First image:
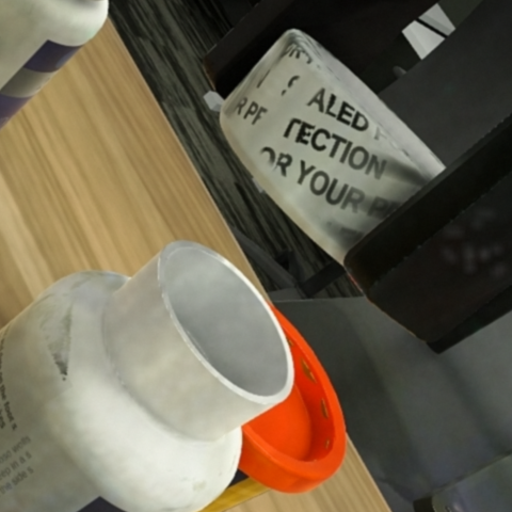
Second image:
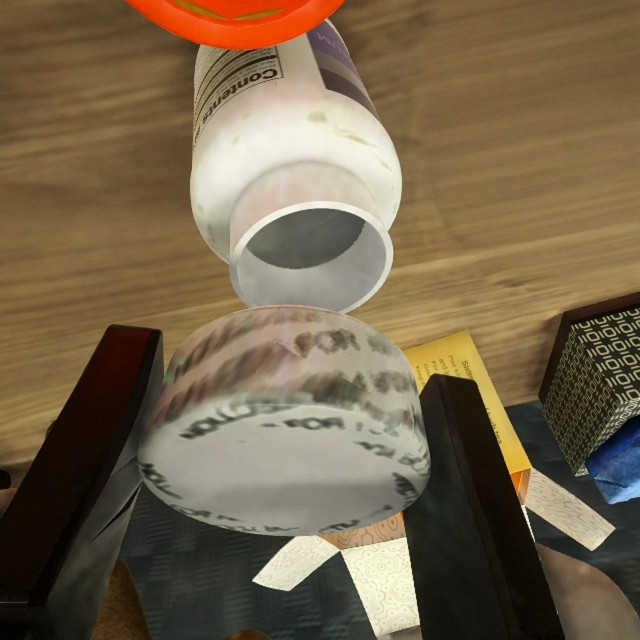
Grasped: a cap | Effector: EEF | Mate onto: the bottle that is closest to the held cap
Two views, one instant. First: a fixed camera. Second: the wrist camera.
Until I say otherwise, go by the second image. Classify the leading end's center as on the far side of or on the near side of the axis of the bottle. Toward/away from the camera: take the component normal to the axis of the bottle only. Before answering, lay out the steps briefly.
The second image: leading end at (293, 385), bottle at (312, 270)
The first image: leading end at (306, 201), bottle at (228, 318)
Let g be the gap along the axis, d the offset away from the second image's camera, and s the offset to the right in the second image
s ≈ -6.7 mm
In the second image it looks 17.5 mm out along the axis: 0.71 g + 0.71 d + 0.04 s = 17.5
In the first image it looks 20.0 mm out along the axis: 0.89 g - 0.43 d - 0.14 s = 20.0
Solving: g = 22.6 mm, d = 2.4 mm
=> Far side
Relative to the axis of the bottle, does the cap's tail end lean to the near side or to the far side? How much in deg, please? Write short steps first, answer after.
Leading end at (293, 385)
10 mm back along its center line: (290, 441)
If it were straight, that would be at (302, 443)
The difference has a component of 3.2 px to the near side
At about 2.94 px/mm, that's 3.2 / 2.94 = 1.1 mm
Its tail end leans asin(1.1 / 10) = 6° that way, so its leading end points to the far side
=> Near side, 6 degrees
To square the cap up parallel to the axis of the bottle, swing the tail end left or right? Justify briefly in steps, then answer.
Leading end at (293, 385)
10 mm back along its center line: (290, 441)
If it were straight, that would be at (302, 443)
The difference has a component of 11.0 px left
At about 6.78 px/mm, that's 11.0 / 6.78 = 1.6 mm
Its tail end leans asin(1.6 / 10) = 9° that way, so its leading end points right
=> Right
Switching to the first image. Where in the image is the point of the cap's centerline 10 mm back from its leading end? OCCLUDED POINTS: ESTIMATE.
(354, 154)
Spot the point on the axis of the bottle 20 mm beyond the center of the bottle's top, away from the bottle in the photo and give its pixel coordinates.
(323, 249)
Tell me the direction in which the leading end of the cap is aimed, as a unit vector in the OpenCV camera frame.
[-0.67, 0.68, 0.31]
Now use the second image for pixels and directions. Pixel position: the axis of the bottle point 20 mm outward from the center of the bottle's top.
(330, 356)
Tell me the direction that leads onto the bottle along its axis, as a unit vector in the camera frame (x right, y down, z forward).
[-0.16, -0.76, 0.63]
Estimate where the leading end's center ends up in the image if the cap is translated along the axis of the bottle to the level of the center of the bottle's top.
(279, 286)
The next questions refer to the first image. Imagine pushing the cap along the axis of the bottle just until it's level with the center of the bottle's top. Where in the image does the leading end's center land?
(201, 283)
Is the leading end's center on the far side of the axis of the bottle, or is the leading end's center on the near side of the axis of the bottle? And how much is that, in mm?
Near side, 0.1 mm
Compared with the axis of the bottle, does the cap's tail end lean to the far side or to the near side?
Far side
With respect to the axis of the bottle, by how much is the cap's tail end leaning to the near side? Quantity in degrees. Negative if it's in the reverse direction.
-9
